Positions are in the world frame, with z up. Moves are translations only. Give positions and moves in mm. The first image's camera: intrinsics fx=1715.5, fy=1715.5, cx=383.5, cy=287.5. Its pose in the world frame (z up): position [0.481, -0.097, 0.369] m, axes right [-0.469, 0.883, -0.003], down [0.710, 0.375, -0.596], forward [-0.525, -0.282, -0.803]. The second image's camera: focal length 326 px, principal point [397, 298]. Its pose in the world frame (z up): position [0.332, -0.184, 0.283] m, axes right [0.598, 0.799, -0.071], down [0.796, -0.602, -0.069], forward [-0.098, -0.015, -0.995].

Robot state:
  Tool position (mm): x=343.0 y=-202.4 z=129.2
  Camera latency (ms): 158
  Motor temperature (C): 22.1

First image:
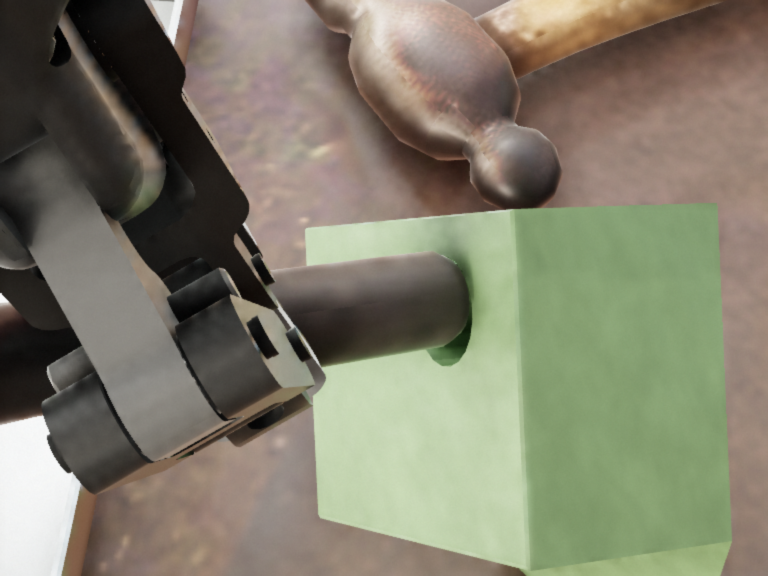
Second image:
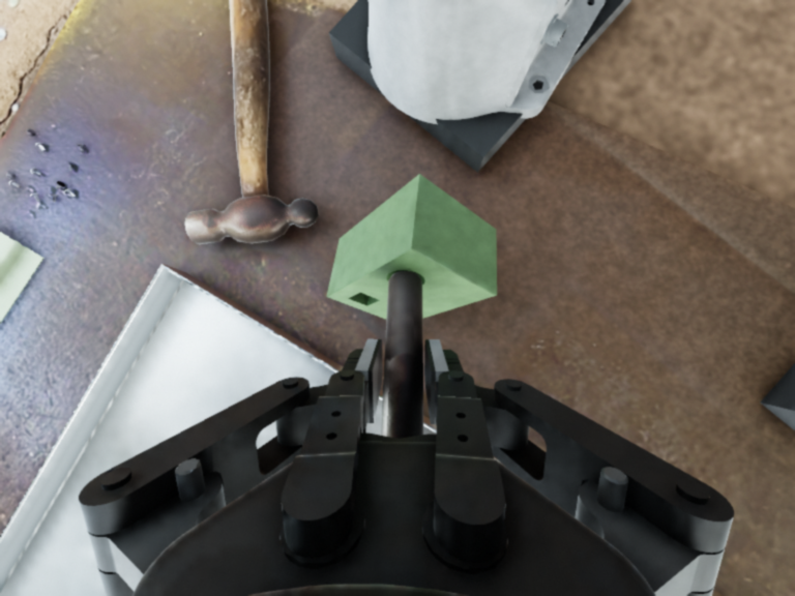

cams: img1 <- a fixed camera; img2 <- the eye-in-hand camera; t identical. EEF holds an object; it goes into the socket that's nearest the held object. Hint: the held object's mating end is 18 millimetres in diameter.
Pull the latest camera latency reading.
158 ms

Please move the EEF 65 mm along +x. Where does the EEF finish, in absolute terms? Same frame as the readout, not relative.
x=408.0 y=-202.4 z=129.2

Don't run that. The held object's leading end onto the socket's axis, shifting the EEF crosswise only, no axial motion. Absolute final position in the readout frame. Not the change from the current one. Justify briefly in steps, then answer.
Now at x=343.0 y=-202.4 z=129.2
Move by x=1.1 y=-1.0 z=-3.9
x: 343.0 + 1.1 = 344.1
y: -202.4 - 1.0 = -203.4
z: 129.2 - 3.9 = 125.3
Answer: x=344.1 y=-203.4 z=125.3
